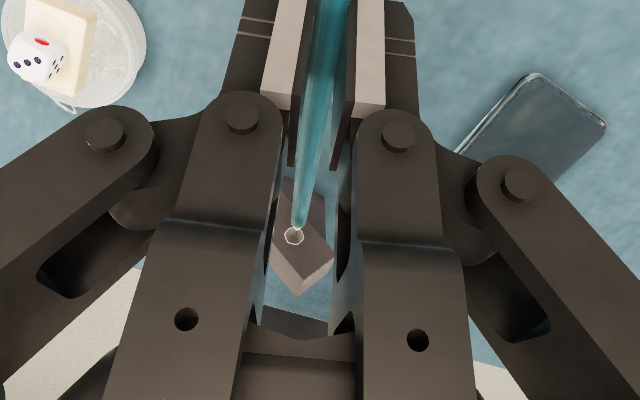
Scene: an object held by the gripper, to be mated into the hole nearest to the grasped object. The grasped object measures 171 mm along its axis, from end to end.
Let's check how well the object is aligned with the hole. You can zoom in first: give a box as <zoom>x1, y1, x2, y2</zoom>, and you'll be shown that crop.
<zoom>250, 170, 350, 270</zoom>
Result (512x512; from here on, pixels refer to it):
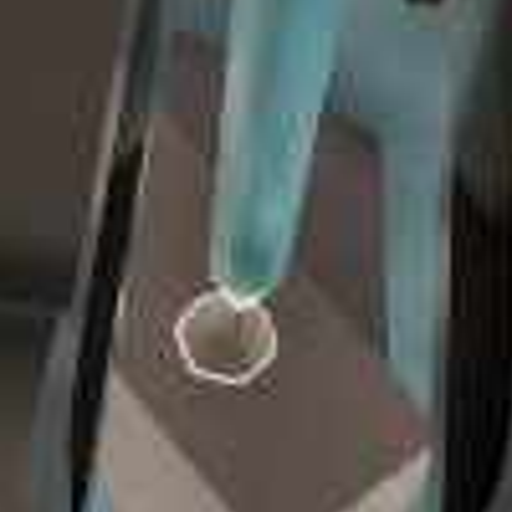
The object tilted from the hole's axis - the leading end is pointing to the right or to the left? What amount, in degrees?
2° right
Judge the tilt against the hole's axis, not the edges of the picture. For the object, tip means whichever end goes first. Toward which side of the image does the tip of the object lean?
Right
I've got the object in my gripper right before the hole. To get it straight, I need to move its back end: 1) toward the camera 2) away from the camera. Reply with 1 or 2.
2
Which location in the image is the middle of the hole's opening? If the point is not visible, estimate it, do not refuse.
(226, 337)
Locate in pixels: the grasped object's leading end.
(239, 312)
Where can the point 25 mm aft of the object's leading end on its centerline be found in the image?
(252, 228)
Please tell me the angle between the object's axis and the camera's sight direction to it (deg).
18
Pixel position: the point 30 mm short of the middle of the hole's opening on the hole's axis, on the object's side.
(267, 197)
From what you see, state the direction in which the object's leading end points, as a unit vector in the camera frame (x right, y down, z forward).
[-0.10, 0.37, 0.92]
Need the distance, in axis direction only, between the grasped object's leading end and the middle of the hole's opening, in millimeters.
6
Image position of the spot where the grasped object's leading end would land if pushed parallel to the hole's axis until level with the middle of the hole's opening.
(232, 337)
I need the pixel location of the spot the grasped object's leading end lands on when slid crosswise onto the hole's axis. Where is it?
(233, 313)
